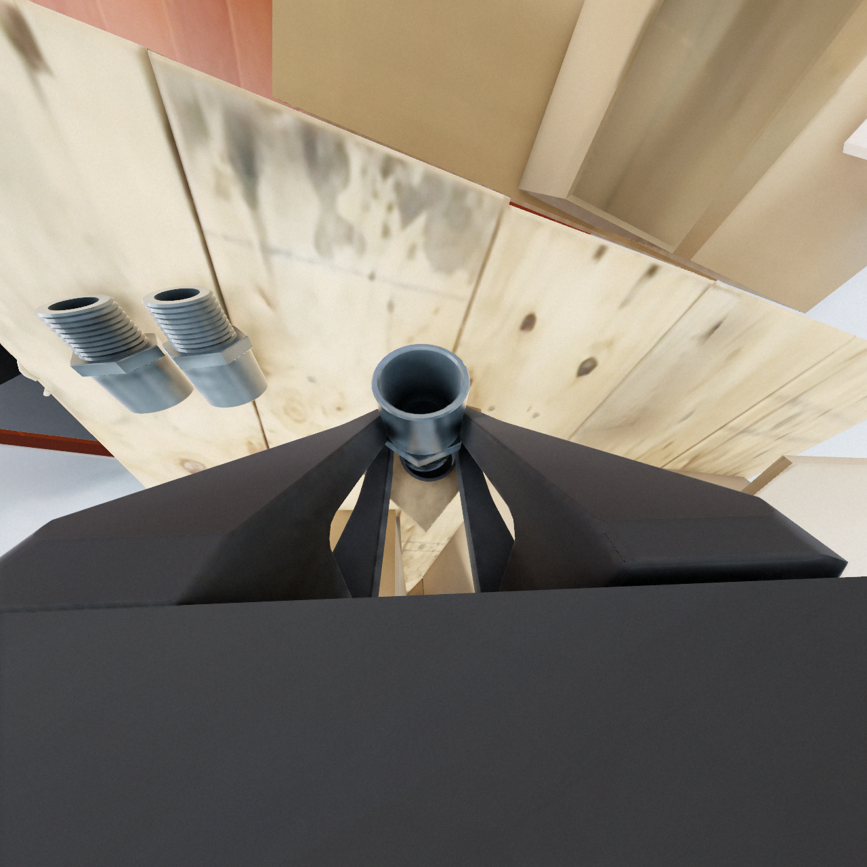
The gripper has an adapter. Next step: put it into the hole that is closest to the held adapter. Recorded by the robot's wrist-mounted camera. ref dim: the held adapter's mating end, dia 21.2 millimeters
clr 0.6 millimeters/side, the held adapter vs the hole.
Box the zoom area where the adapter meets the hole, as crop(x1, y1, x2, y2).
crop(340, 340, 510, 510)
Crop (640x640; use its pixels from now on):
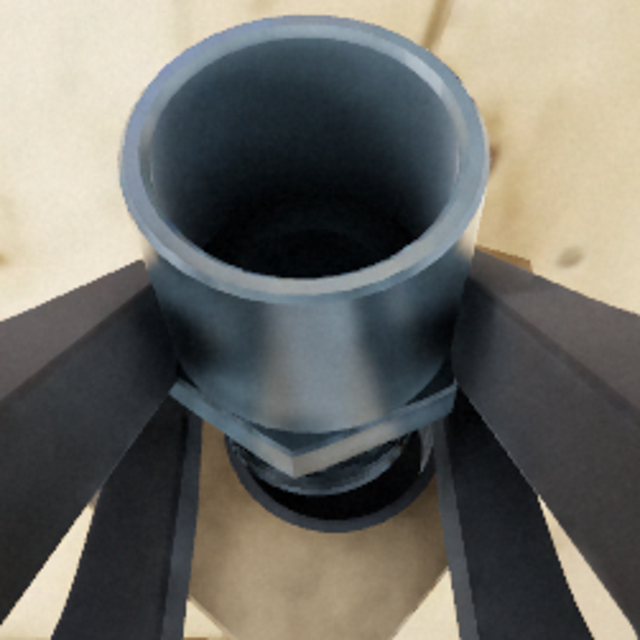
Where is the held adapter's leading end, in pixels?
(319, 406)
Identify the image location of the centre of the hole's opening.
(335, 420)
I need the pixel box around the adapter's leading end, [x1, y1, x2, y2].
[222, 324, 414, 497]
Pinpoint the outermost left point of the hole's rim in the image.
(235, 421)
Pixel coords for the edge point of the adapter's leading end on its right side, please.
(415, 405)
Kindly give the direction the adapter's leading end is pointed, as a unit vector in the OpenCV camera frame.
[-0.01, 0.48, 0.88]
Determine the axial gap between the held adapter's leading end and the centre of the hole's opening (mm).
5 mm
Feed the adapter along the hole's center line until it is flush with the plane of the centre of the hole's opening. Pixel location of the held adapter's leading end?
(319, 420)
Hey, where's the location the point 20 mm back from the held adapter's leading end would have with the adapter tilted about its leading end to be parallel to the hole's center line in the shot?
(316, 343)
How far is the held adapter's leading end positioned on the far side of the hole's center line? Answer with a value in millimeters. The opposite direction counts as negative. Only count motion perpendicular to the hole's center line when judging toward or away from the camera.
0
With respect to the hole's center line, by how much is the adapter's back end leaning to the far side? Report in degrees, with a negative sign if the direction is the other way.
9.3
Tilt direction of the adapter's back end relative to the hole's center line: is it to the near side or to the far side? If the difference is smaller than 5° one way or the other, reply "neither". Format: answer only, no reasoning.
far side
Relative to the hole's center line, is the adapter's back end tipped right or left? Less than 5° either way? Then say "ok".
ok
